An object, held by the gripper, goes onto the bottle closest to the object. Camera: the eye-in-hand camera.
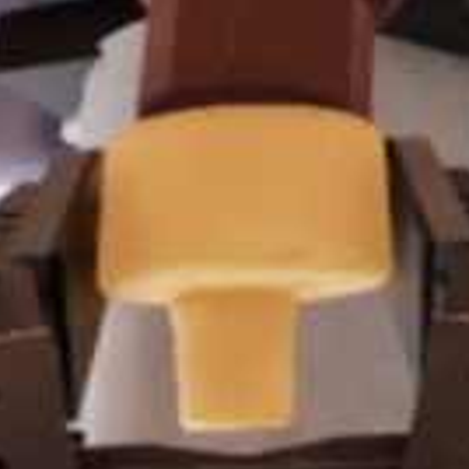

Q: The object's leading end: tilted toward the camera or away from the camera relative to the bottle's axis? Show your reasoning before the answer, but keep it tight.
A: If it were straight, the object would be seen about 70° from end-on
It's seen about 76° from end-on
Its rear end leans 76 - 70 = 6° away from the camera, so its leading end points toward the camera
Answer: toward
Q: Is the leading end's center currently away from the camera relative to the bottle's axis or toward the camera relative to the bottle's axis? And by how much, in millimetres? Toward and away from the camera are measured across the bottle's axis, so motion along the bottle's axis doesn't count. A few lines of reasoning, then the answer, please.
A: Leading end at (244, 140), bottle at (251, 126)
Gap along the axis ≈ 3.5 mm
Pushed straight on, it lands at (246, 117)
Its miss has a component of 8.2 px toward the camera
Scale that way ≈ 2.39 px/mm
Offset = 8.2 / 2.39 = 3.4 mm
Answer: toward, 3.4 mm
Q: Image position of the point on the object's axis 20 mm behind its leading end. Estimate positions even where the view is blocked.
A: (250, 280)
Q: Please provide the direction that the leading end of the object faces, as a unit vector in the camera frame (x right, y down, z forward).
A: [-0.04, -0.95, 0.32]
